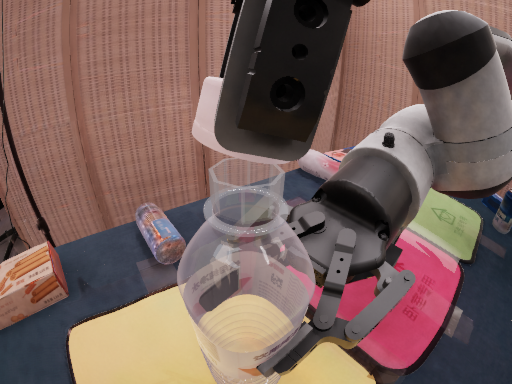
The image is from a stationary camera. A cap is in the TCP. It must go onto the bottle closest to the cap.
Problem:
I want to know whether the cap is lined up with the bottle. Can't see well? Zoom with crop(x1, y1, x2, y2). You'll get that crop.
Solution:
crop(170, 70, 330, 230)
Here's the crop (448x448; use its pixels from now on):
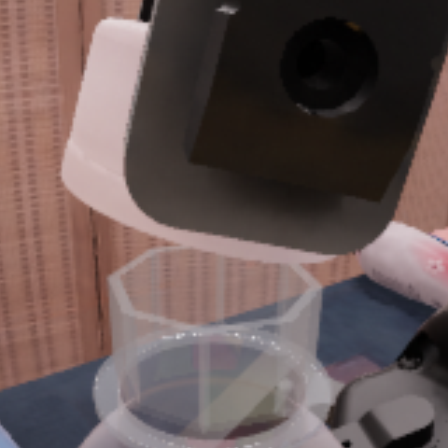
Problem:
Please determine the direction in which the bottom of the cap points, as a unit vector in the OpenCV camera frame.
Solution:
[-0.28, 0.85, 0.44]
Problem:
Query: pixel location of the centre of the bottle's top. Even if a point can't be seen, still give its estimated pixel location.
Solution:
(214, 280)
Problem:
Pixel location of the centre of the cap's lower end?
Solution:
(204, 201)
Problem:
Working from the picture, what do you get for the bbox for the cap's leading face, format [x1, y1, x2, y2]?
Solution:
[60, 155, 342, 264]
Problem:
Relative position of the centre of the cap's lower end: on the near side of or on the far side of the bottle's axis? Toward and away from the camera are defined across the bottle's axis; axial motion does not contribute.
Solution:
Near side
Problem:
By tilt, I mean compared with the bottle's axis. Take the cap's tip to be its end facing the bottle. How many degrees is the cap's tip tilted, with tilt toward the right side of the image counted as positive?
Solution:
-14°
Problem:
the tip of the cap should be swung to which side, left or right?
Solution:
right
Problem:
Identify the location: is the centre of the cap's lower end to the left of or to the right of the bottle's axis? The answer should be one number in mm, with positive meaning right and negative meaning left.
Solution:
-1.3
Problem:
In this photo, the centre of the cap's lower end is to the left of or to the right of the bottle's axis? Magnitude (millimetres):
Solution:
Left, 1.3 mm
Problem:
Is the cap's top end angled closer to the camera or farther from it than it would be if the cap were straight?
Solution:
It's angled farther from the camera.
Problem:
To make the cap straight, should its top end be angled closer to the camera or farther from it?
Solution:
It should be angled closer to the camera.
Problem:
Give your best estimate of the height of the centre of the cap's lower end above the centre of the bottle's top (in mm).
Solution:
11.6 mm
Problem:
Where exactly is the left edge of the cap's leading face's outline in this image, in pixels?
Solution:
(63, 167)
